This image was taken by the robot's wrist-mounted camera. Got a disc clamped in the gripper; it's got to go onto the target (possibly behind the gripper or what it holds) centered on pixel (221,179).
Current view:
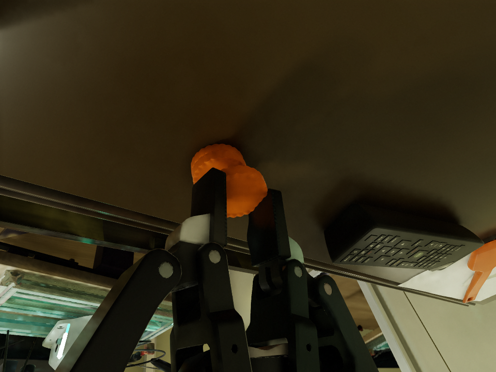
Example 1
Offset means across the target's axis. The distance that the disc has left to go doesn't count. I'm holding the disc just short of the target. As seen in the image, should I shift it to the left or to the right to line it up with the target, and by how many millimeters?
To the left, 6 mm
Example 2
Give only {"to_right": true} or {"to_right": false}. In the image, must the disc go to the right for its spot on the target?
{"to_right": false}
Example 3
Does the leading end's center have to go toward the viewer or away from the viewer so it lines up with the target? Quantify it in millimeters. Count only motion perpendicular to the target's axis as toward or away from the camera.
6 mm away
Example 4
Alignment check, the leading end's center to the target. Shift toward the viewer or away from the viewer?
Away
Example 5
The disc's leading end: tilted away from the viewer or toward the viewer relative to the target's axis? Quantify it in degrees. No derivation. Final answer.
2° away
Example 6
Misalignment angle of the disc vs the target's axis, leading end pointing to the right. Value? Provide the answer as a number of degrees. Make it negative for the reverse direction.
-2
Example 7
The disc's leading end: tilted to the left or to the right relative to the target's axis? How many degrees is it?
2° left
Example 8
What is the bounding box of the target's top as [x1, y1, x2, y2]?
[193, 157, 248, 197]
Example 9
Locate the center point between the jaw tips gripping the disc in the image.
[237, 187]
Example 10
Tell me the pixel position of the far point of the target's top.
[225, 197]
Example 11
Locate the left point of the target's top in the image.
[193, 184]
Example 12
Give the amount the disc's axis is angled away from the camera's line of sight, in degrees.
46
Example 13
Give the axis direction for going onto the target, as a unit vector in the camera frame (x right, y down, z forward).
[-0.19, -0.71, 0.67]
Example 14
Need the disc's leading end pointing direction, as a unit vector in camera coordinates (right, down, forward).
[-0.22, -0.68, 0.70]
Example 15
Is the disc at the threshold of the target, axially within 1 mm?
No
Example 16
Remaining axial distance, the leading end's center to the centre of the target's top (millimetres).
15 mm
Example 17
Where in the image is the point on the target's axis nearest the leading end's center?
[224, 198]
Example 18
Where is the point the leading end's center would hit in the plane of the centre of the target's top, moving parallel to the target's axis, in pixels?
[230, 169]
